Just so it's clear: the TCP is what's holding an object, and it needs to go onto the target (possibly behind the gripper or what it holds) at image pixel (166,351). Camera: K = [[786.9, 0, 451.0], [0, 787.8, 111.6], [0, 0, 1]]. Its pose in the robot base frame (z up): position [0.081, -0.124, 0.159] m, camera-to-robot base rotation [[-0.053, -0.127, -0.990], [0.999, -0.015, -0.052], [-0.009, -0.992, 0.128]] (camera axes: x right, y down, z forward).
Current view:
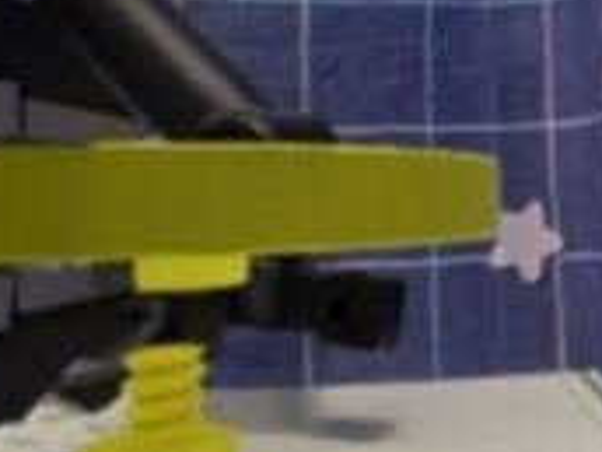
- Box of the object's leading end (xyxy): [98, 278, 246, 291]
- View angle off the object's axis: 85°
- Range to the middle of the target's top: 24.6 cm
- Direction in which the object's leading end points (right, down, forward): [0.02, 0.99, -0.12]
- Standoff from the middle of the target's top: 17.8 mm
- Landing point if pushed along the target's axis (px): (172, 346)

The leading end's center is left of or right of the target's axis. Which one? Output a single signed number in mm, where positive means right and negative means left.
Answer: 1.7

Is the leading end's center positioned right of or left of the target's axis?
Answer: Right

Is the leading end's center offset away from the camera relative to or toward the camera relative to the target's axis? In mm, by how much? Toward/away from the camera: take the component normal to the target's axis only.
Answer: Can't tell exactly from this view: somewhere between 6.0 mm toward and 19.0 mm away. I'd look again from closer, or from another side.

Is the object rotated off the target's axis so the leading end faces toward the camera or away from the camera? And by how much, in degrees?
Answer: 0°

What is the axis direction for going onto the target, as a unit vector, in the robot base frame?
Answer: [0.00, 0.00, -1.00]

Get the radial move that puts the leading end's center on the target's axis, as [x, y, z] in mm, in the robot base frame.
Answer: [8.4, 1.6, 0.0]

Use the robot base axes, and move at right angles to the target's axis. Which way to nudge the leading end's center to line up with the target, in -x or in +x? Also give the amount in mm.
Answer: 8.4 mm +x
